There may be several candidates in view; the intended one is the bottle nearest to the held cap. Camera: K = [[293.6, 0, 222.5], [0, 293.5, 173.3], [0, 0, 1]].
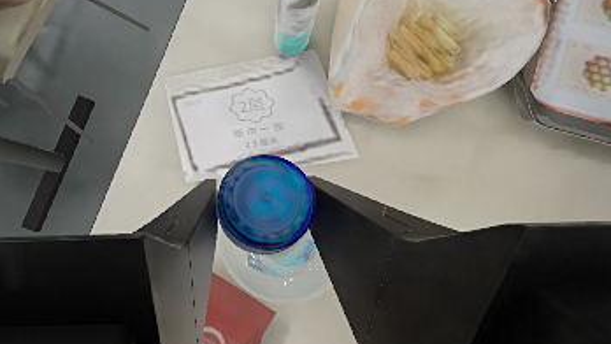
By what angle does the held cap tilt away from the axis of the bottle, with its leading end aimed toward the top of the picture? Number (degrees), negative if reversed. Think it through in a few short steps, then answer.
Leading end at [261, 209]
10 mm back along its center line: [264, 202]
If it were straight, that would be at [261, 209]
The difference has a component of 6.4 px toward the top of the picture
At about 3.02 px/mm, that's 6.4 / 3.02 = 2.1 mm
Its rear end leans asin(2.1 / 10) = 12° that way, so its leading end points toward the bottom of the picture
Final answer: -12
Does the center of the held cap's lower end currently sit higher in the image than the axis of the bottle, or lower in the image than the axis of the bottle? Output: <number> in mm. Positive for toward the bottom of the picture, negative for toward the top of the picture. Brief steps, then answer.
Leading end at [261, 209], bottle at [290, 240]
Gap along the axis ≈ 6.0 mm
Pushed straight on, it lands at [261, 209]
Its miss has a component of 30.4 px toward the top of the picture
Scale that way ≈ 2.66 px/mm
Offset = 30.4 / 2.66 = 11.4 mm
Final answer: -11.4
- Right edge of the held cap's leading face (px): [305, 210]
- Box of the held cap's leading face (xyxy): [217, 168, 305, 254]
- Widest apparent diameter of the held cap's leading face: 90 px
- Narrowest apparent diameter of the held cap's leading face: 85 px
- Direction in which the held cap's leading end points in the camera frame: [0.01, 0.34, 0.94]
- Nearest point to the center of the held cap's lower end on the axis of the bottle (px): [292, 241]
